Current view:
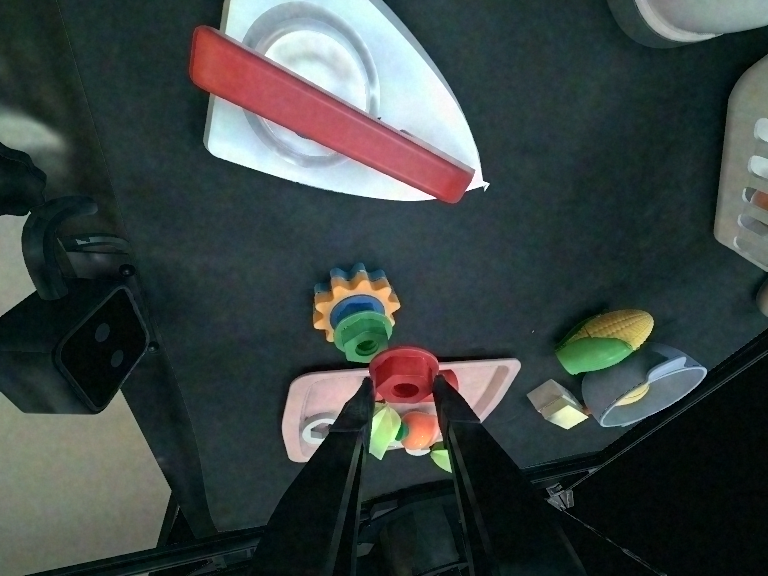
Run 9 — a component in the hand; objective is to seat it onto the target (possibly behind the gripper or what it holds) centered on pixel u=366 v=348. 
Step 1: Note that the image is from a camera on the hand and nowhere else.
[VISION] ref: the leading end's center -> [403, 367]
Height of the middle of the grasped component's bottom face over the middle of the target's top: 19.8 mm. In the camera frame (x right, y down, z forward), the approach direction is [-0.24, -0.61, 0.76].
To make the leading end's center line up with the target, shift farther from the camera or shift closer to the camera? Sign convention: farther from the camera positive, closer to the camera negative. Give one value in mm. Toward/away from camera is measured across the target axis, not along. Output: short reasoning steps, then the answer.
Leading end at [403, 367], target at [366, 348]
Gap along the axis ≈ 19.8 mm
Pushed straight on, it lands at [393, 337]
Its miss has a component of 2.6 px closer to the camera
Scale that way ≈ 1.18 px/mm
Offset = 2.6 / 1.18 = 2.2 mm
Answer: 2.2
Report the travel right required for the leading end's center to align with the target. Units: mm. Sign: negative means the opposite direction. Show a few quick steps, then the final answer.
Leading end at [403, 367], target at [366, 348]
Gap along the axis ≈ 19.8 mm
Pushed straight on, it lands at [393, 337]
Its miss has a component of 28.4 px right
Scale that way ≈ 1.84 px/mm
Offset = 28.4 / 1.84 = 15.4 mm
Answer: -15.4
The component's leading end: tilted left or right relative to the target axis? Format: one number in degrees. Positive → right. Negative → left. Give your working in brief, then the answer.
Leading end at [403, 367]
10 mm back along its center line: [404, 385]
If it were straight, that would be at [409, 384]
The difference has a component of 5.2 px left
At about 2.14 px/mm, that's 5.2 / 2.14 = 2.4 mm
Its tail end leans asin(2.4 / 10) = 14° that way, so its leading end points right
Answer: 14
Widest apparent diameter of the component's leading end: 70 px
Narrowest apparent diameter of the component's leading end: 40 px
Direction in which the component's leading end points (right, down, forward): [0.00, -0.66, 0.75]
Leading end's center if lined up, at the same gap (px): [374, 379]
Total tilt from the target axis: 14°
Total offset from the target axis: 15.6 mm
